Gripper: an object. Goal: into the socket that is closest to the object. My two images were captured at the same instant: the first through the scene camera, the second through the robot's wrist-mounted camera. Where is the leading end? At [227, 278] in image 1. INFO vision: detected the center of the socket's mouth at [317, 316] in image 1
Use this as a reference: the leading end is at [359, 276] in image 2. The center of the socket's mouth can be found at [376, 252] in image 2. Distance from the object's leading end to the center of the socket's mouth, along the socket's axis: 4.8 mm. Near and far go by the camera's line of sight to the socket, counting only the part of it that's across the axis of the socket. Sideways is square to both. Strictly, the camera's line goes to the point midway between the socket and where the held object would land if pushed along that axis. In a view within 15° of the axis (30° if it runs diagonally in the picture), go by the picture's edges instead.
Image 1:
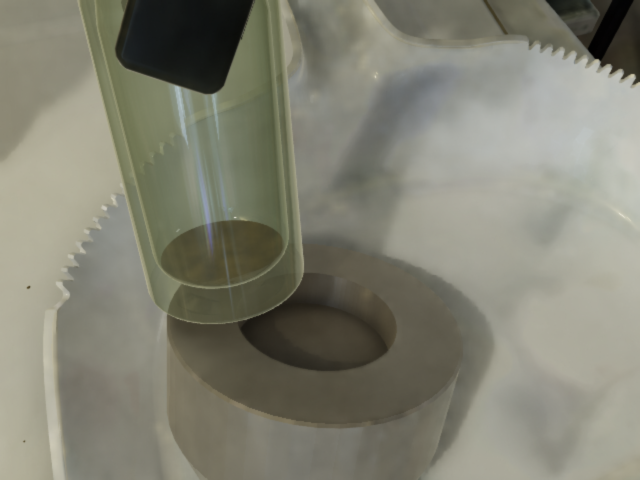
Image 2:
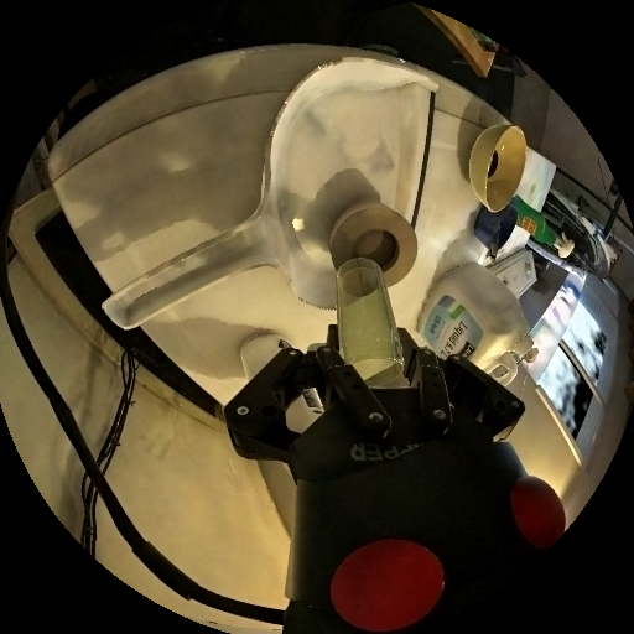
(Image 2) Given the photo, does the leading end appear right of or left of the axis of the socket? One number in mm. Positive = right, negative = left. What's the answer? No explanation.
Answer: -22.9
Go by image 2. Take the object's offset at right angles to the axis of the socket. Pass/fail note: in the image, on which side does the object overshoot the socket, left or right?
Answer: Left
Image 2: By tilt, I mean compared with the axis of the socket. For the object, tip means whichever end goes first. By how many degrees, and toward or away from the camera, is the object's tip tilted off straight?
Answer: 9 degrees, toward the camera.
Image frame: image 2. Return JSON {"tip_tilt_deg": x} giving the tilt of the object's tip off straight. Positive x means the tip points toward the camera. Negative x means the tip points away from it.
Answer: {"tip_tilt_deg": 9}
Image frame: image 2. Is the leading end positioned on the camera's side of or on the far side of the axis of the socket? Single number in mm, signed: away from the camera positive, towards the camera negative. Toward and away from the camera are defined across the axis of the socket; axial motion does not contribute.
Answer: 15.5
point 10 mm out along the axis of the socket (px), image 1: [321, 287]
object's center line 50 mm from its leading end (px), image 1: [200, 113]
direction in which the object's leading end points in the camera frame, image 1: [0.06, 0.85, 0.52]
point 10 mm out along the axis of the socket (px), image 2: [378, 256]
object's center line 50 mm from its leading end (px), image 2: [365, 315]
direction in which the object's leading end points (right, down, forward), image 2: [0.04, -0.74, 0.67]
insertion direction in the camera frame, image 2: [0.03, -0.61, 0.79]
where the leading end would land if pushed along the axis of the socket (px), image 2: [358, 274]
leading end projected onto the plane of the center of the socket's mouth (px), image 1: [226, 292]
